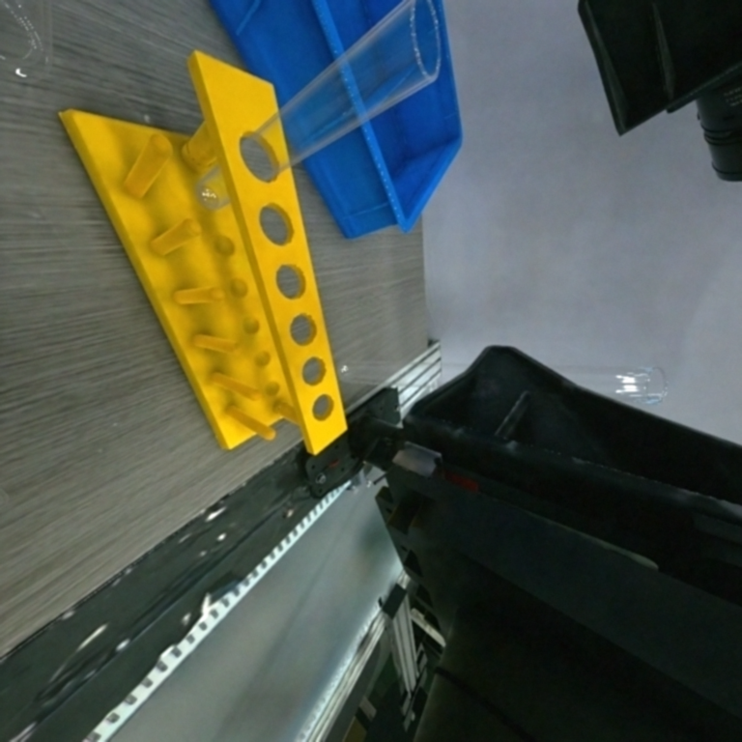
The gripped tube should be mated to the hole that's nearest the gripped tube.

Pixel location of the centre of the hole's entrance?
[314, 371]
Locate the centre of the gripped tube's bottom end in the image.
[339, 371]
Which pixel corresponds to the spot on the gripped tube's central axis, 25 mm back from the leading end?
[371, 372]
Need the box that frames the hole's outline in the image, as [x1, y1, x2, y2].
[302, 356, 325, 385]
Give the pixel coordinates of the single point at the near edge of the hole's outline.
[302, 368]
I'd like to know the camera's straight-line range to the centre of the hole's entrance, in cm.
19.0 cm
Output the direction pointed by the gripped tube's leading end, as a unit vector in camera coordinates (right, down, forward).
[-0.88, -0.04, 0.48]
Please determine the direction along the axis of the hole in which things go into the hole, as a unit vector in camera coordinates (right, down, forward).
[-0.78, -0.15, 0.61]
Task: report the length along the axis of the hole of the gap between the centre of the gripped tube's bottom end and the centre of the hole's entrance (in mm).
24.4
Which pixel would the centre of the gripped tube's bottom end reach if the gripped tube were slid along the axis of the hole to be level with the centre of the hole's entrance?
[316, 366]
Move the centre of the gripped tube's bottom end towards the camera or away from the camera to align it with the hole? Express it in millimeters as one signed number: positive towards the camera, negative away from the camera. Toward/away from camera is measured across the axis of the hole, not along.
1.0
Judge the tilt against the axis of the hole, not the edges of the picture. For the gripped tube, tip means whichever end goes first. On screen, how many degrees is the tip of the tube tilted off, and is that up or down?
8°, down
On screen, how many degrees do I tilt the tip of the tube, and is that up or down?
8°, up
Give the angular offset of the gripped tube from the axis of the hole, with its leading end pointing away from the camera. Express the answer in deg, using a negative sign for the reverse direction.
-8
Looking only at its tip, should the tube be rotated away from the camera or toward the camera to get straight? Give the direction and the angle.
Away from the camera, 8°
